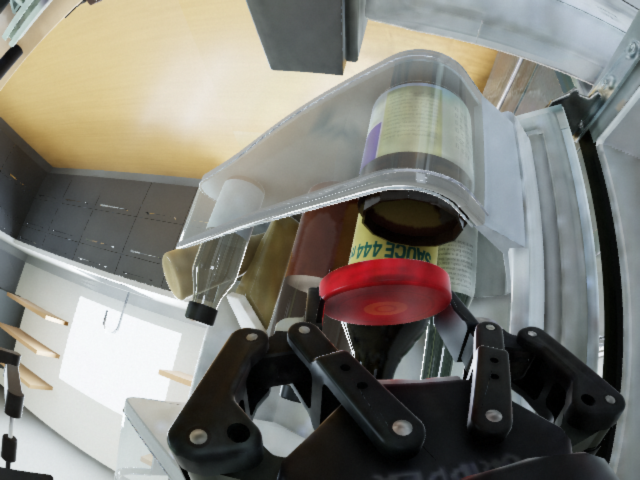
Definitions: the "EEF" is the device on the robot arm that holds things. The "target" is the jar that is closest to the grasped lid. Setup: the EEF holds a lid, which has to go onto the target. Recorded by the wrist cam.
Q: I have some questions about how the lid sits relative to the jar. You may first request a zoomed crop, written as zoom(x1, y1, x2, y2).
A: zoom(250, 130, 530, 410)
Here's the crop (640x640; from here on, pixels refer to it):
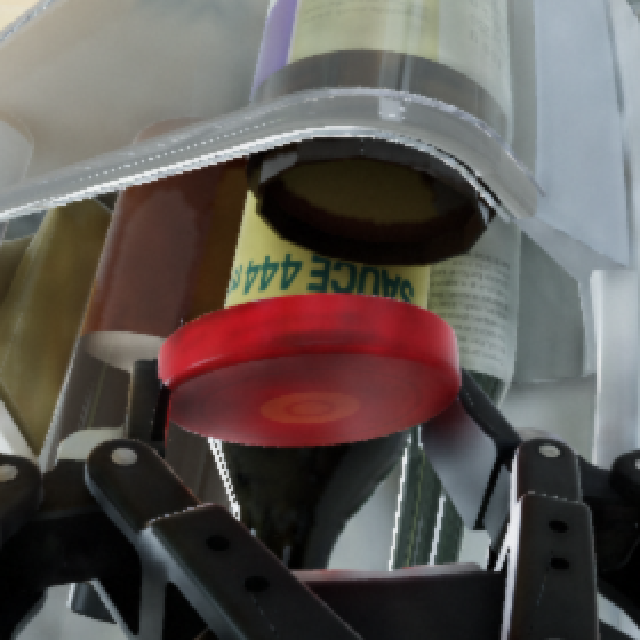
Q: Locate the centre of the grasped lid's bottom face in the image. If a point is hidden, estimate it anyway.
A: x=307, y=359
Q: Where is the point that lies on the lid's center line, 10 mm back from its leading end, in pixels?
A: x=310, y=404
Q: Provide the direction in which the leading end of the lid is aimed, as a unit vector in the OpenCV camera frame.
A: [0.03, -0.86, 0.50]
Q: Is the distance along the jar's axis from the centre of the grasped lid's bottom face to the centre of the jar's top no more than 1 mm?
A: No
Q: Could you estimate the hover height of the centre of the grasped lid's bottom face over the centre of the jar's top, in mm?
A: 38.9
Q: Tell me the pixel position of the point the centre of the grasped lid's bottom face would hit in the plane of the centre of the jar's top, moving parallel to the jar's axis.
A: x=331, y=199
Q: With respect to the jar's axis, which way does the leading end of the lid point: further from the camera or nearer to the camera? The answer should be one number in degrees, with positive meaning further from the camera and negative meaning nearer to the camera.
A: 6
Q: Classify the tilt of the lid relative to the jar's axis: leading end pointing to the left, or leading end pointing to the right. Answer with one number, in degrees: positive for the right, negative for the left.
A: -12
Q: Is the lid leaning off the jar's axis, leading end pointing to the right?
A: No
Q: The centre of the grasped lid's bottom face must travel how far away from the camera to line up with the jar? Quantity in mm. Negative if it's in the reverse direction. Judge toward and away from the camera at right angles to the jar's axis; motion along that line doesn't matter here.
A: 8.5
